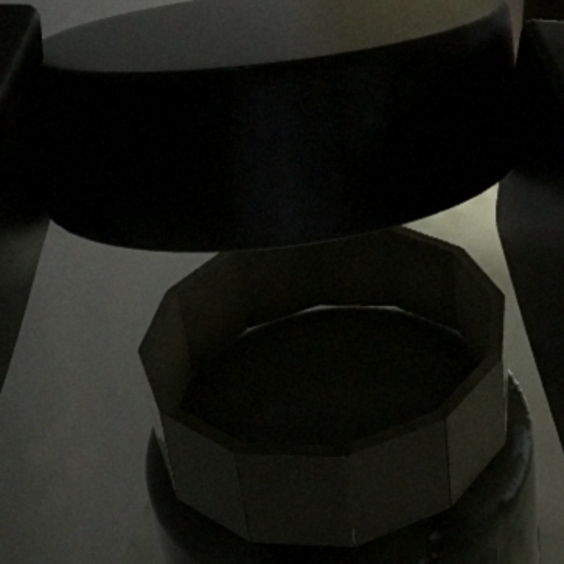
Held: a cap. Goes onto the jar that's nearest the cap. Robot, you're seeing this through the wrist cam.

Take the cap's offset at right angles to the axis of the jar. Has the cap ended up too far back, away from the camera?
No
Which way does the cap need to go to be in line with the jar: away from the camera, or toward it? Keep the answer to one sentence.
It needs to go away from the camera.
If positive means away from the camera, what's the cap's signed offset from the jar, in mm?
-3.3 mm
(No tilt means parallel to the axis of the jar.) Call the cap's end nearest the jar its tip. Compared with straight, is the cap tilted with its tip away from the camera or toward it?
It's tilted with its tip toward the camera.
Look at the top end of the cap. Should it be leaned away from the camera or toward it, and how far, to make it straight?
Toward the camera, 14 degrees
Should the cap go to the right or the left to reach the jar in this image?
The right
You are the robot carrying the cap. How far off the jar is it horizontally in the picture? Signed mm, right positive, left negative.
-1.8 mm
